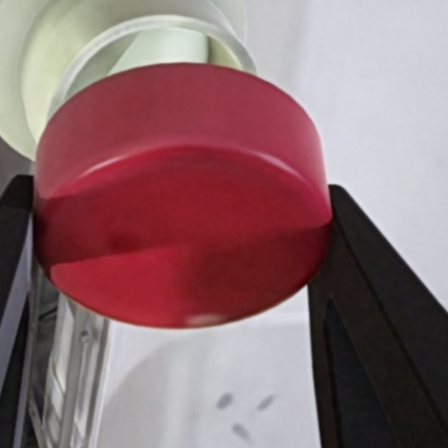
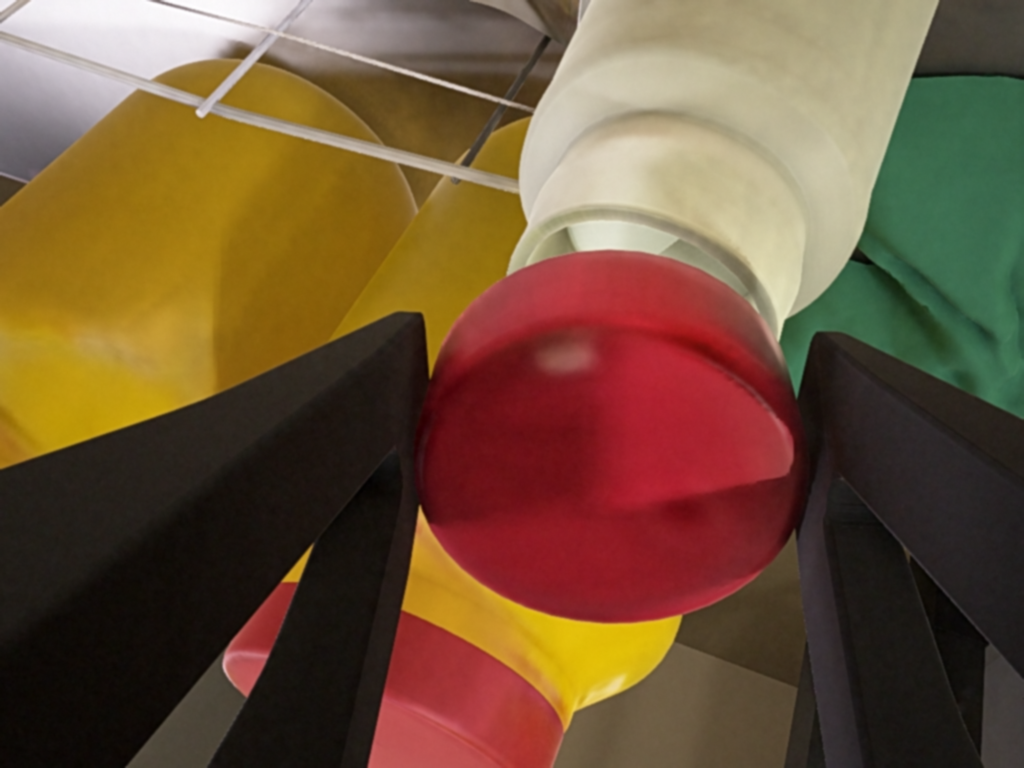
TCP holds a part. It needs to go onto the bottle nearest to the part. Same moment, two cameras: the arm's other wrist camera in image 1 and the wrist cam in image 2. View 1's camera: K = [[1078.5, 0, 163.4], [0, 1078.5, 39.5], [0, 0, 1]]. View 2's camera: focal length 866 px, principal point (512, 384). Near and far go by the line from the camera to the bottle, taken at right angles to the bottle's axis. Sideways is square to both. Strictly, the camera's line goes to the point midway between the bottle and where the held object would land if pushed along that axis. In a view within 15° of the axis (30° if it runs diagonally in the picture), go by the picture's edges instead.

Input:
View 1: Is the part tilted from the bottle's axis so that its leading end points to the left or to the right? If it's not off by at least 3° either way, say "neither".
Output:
right

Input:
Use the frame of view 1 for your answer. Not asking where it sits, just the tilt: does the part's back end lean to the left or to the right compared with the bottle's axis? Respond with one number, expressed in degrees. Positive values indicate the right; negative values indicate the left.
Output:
-22

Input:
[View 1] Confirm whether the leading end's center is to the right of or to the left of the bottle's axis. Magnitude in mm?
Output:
left, 0.7 mm

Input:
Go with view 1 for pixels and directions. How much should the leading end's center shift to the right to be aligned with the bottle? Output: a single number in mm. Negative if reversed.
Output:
0.7

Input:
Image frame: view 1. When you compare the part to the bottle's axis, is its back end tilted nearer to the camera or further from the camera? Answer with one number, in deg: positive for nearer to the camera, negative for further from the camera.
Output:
-7

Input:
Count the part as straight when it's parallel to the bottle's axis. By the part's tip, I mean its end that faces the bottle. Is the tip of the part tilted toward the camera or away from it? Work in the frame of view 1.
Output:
toward

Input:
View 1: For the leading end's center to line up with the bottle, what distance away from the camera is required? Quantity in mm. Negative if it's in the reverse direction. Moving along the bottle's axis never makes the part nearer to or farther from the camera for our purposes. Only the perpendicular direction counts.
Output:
0.6

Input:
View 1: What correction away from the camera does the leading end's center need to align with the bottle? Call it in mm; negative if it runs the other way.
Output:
0.6

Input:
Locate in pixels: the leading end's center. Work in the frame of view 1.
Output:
(179, 166)

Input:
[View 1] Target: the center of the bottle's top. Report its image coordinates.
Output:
(155, 118)

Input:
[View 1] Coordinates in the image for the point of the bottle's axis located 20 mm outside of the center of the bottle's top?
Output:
(201, 192)

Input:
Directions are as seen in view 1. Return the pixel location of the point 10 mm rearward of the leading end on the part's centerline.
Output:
(181, 225)

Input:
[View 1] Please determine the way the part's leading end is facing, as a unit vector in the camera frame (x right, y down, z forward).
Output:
[-0.02, -0.66, 0.75]

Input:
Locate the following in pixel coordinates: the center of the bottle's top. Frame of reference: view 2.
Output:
(633, 322)

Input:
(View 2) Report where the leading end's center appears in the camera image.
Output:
(606, 411)

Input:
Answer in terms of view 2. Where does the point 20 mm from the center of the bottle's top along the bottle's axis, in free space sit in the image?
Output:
(580, 455)

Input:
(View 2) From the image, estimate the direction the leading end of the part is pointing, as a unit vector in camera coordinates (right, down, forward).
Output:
[0.10, -0.55, 0.83]

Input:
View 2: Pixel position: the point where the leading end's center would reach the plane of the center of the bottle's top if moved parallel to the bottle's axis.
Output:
(640, 325)

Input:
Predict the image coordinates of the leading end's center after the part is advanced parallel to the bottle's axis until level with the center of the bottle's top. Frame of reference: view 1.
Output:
(150, 118)

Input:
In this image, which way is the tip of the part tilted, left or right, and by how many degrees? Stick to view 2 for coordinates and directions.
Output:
Left, 12 degrees
